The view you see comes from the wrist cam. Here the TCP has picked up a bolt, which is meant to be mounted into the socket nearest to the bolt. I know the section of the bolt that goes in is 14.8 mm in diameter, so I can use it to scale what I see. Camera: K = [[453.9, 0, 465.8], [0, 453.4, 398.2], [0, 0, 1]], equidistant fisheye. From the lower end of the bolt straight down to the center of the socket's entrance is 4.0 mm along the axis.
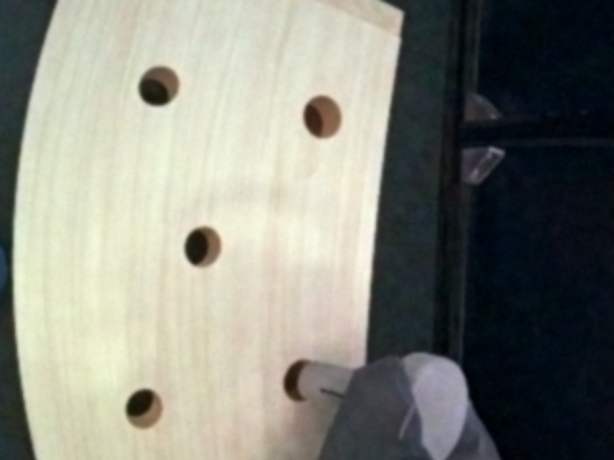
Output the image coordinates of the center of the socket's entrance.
[302, 380]

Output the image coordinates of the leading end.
[312, 380]

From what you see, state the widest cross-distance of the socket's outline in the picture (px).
43 px

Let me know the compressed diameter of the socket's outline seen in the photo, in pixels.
34 px

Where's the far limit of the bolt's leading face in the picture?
[326, 386]

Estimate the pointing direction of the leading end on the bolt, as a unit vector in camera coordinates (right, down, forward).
[-0.85, -0.21, 0.48]

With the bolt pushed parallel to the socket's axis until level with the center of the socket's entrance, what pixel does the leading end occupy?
[306, 378]

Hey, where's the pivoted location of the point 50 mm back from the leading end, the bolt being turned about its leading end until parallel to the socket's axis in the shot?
[411, 422]

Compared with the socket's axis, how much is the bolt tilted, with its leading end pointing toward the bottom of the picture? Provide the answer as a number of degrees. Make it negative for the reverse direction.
5

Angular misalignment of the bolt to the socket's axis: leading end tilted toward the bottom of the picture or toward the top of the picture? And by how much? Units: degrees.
Down, 5 deg

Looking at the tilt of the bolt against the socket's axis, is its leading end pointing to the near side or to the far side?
Near side
